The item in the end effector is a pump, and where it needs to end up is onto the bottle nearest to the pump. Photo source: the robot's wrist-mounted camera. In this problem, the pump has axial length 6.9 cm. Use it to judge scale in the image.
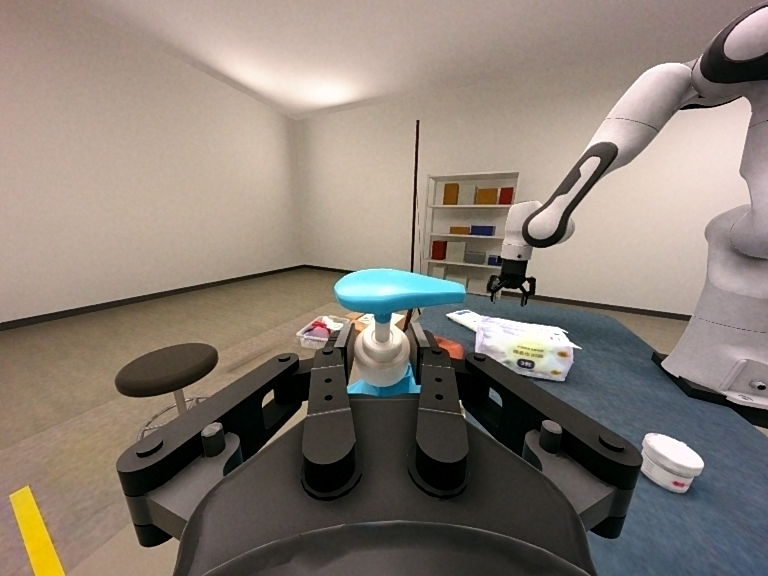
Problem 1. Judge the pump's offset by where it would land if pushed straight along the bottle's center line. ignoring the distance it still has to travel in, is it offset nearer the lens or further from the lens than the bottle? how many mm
nearer the lens, 14.0 mm

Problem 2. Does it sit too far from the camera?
No.

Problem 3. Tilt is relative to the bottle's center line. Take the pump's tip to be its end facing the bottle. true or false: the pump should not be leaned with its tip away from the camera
true

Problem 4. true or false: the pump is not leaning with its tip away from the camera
false

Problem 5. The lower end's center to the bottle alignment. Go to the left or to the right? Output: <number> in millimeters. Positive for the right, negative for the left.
7.9

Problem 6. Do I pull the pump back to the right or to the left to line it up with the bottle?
right
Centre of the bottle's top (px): [392, 367]
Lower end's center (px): [381, 361]
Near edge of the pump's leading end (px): [380, 386]
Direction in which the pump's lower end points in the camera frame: [-0.02, 0.77, 0.64]
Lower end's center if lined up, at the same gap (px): [393, 351]
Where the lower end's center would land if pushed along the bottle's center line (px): [381, 378]
